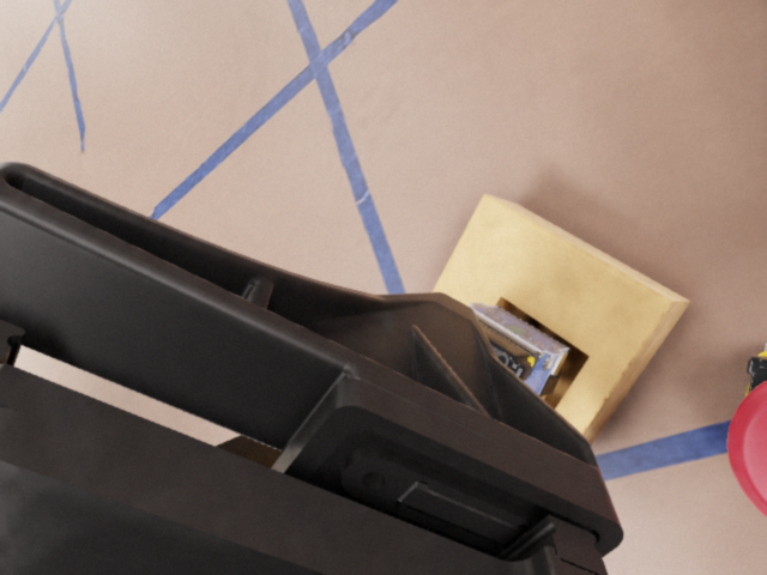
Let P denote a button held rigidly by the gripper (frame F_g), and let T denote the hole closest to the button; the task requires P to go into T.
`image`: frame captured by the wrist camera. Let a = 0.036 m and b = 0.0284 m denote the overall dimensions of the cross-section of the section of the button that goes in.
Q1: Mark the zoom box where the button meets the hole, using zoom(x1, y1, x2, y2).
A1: zoom(400, 220, 670, 490)
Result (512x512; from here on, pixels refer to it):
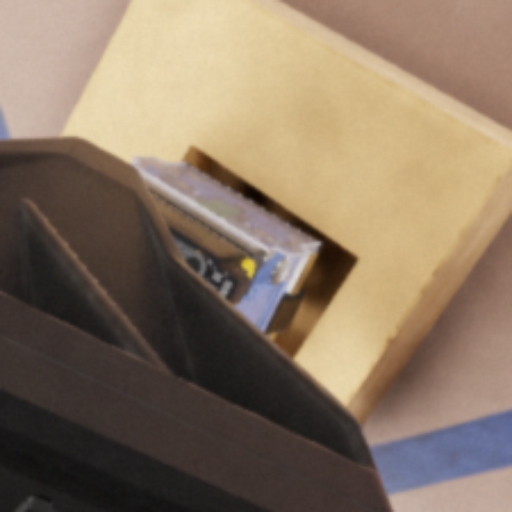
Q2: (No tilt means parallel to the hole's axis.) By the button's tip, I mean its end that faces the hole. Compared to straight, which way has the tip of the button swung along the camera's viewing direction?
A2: Toward the camera
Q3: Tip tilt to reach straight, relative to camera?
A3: 4° away from the camera.
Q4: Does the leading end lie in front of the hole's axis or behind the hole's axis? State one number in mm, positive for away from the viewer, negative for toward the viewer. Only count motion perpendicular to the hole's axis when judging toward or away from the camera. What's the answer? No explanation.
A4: 0.6
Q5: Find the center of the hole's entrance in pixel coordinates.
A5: (230, 265)
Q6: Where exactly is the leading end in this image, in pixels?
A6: (222, 264)
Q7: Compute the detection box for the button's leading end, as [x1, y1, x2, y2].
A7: [127, 158, 331, 376]
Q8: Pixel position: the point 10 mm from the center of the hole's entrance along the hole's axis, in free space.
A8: (207, 269)
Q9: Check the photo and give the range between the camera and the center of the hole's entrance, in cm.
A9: 21.9 cm
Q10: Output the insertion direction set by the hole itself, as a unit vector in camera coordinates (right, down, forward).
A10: [0.60, 0.02, 0.80]
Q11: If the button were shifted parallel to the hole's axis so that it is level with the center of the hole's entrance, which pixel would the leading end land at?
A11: (226, 263)
